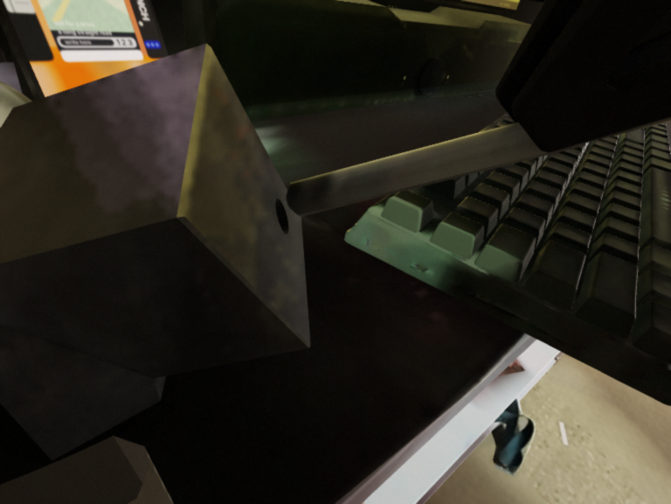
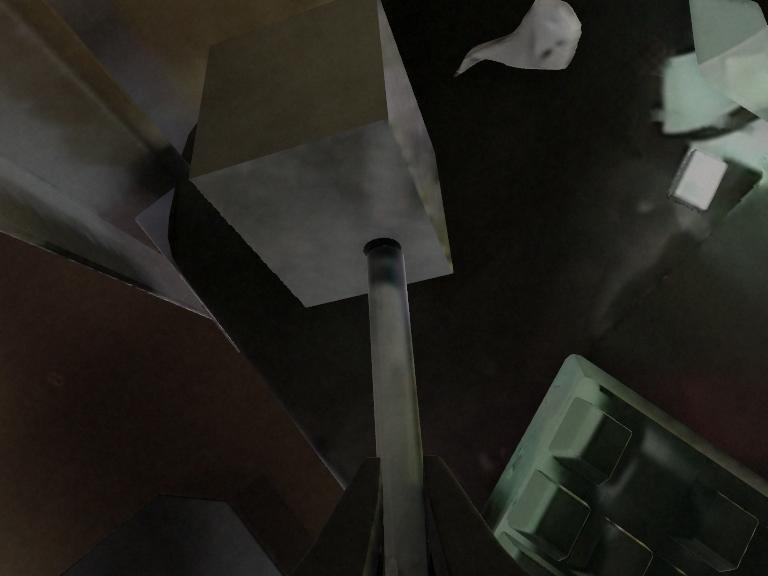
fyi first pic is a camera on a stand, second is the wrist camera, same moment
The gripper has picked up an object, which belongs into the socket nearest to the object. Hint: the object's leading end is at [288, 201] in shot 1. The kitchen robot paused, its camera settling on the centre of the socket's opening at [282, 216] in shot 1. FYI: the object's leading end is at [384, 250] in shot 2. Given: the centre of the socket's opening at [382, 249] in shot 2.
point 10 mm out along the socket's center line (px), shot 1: [318, 207]
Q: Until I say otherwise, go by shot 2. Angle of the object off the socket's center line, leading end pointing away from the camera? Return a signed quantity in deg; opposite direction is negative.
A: 0
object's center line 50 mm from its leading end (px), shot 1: [485, 150]
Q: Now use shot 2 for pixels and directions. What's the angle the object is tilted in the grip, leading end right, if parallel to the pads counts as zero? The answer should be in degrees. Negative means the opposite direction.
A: -2
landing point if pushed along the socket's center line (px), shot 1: [277, 204]
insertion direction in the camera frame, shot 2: [-0.06, -0.84, 0.54]
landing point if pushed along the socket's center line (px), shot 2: [383, 240]
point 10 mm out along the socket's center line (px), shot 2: [384, 282]
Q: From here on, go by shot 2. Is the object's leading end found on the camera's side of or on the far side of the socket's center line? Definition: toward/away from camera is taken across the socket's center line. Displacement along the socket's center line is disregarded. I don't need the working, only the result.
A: camera's side
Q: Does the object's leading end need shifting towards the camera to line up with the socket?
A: no
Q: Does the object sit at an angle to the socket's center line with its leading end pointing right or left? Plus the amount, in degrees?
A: 0°
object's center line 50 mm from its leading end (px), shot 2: [399, 451]
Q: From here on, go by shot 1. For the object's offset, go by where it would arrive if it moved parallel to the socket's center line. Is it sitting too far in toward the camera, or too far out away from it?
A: Too far in toward the camera
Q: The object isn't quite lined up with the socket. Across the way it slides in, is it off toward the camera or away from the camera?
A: toward
